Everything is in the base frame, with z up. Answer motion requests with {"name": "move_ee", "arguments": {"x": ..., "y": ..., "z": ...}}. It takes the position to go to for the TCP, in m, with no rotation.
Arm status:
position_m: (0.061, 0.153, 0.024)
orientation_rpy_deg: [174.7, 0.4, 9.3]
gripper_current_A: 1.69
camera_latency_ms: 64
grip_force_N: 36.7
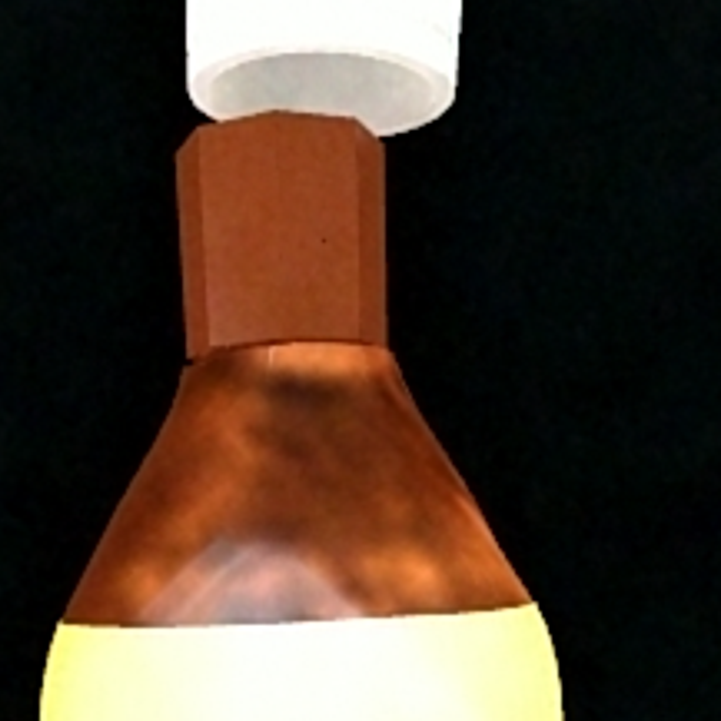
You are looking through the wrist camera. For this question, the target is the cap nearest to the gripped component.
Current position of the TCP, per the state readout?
(0.061, 0.153, 0.024)

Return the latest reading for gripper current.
1.69 A
